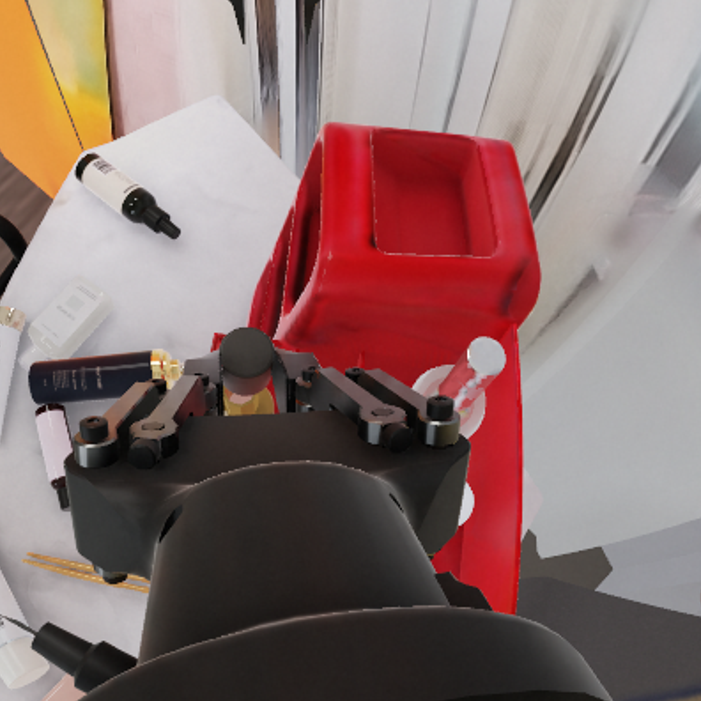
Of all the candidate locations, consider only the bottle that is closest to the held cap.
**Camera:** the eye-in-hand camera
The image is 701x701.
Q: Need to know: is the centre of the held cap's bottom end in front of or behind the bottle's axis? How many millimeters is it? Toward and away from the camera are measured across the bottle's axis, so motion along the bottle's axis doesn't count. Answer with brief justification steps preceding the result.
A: Bottom at (245, 372), bottle at (239, 390)
Gap along the axis ≈ 35.9 mm
Pushed straight on, it lands at (249, 399)
Its miss has a component of 10.5 px toward the viewer
Scale that way ≈ 1.94 px/mm
Offset = 10.5 / 1.94 = 5.4 mm
=> in front, 5.4 mm
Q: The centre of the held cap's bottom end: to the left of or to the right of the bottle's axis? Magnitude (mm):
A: right, 3.8 mm
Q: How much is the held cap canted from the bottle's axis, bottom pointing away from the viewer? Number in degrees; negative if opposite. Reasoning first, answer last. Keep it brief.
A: Bottom at (245, 372)
20 mm back along its center line: (246, 354)
If it were straight, that would be at (242, 353)
The difference has a component of 1.2 px toward the viewer
At about 2.34 px/mm, that's 1.2 / 2.34 = 0.5 mm
Its back end leans asin(0.5 / 20) = 1° that way, so its bottom points away from the viewer
=> 1
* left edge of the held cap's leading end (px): (219, 375)
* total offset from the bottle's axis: 6.6 mm
